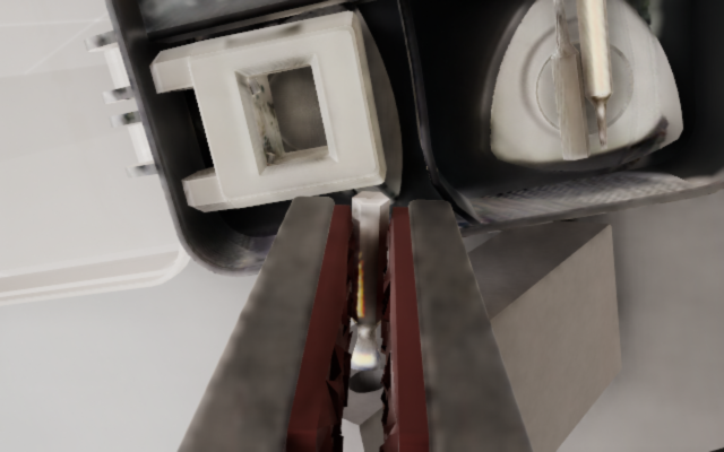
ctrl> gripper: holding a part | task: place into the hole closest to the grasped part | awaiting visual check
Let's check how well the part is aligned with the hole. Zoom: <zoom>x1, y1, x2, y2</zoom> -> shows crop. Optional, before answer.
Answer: <zoom>240, 190, 500, 450</zoom>
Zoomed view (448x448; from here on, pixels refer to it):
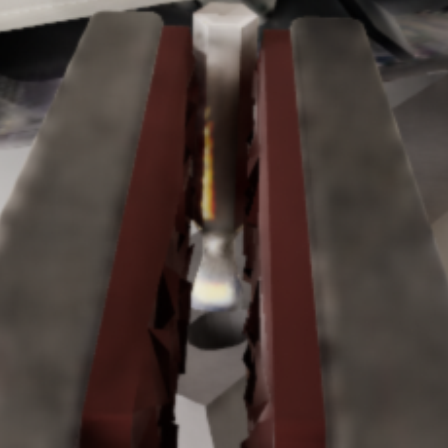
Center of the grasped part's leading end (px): (217,308)
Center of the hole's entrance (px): (222,328)
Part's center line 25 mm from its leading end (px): (225,42)
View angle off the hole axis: 59 degrees
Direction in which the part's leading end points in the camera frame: [-0.02, 0.88, 0.47]
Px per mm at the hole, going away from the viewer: 6.3
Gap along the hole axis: 1.8 mm
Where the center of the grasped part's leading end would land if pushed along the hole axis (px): (221,327)

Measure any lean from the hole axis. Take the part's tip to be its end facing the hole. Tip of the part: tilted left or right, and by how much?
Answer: Left by 10°

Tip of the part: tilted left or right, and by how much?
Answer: Left by 10°

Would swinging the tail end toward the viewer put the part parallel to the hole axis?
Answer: No

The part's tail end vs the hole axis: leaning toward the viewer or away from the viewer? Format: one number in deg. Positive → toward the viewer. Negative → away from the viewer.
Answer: 14
